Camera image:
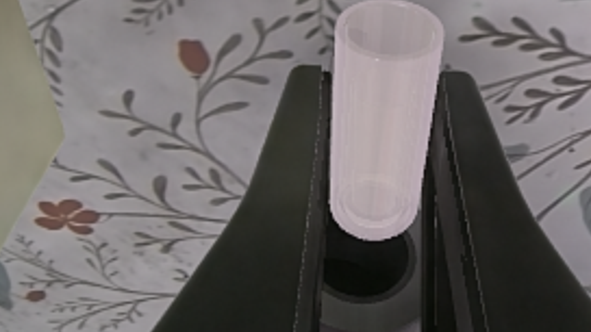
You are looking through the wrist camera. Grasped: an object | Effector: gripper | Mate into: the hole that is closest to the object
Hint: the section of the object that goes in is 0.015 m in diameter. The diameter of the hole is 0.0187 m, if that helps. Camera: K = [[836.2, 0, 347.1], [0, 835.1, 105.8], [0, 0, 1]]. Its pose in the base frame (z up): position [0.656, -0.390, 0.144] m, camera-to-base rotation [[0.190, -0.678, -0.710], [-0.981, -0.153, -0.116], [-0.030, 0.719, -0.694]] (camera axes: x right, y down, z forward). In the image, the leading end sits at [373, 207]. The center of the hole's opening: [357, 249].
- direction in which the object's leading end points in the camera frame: [-0.04, 0.76, 0.65]
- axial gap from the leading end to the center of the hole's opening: 13 mm
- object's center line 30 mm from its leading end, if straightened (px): [417, 82]
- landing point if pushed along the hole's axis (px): [358, 249]
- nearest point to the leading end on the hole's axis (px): [372, 208]

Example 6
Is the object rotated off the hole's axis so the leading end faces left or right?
right

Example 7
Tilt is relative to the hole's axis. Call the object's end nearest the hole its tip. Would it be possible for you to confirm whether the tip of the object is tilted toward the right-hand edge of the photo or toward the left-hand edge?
It is tilted toward the right-hand edge.

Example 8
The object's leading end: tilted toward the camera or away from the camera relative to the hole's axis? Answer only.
toward

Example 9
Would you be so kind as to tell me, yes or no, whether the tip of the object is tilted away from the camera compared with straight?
No

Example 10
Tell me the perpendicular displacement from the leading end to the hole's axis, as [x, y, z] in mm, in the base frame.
[0.0, 0.2, 0.2]

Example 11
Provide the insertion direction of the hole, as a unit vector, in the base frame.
[-1.00, 0.00, 0.00]
